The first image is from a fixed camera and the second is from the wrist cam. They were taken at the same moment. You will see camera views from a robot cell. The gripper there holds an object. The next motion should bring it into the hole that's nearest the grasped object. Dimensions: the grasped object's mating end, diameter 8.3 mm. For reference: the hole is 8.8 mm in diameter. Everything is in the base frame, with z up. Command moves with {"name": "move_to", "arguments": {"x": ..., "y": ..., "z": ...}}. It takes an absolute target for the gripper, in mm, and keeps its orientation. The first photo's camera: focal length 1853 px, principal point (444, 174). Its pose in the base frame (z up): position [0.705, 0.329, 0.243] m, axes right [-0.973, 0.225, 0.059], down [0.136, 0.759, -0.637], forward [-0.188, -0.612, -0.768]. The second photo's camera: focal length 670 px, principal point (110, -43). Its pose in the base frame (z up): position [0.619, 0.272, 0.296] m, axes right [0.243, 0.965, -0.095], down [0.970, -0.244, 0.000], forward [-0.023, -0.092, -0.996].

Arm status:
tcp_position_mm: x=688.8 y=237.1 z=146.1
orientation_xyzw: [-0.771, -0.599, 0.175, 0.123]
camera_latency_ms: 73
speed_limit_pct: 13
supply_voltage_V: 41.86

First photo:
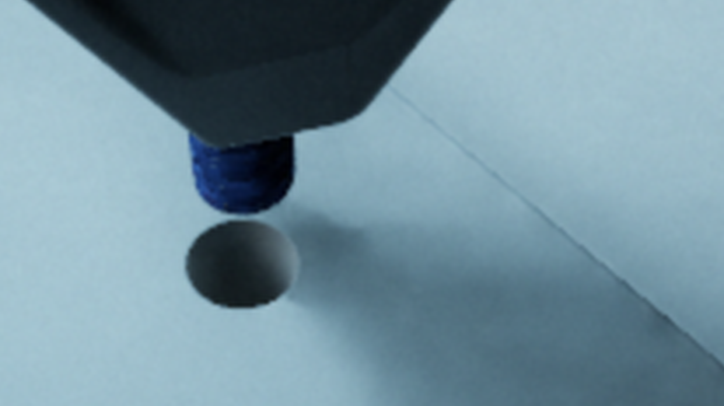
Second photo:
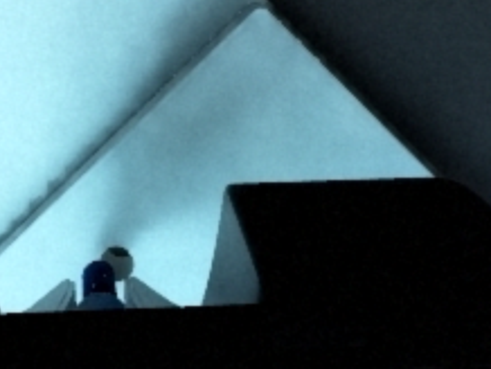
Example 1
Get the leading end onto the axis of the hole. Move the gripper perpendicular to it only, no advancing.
{"name": "move_to", "arguments": {"x": 689.8, "y": 241.1, "z": 146.1}}
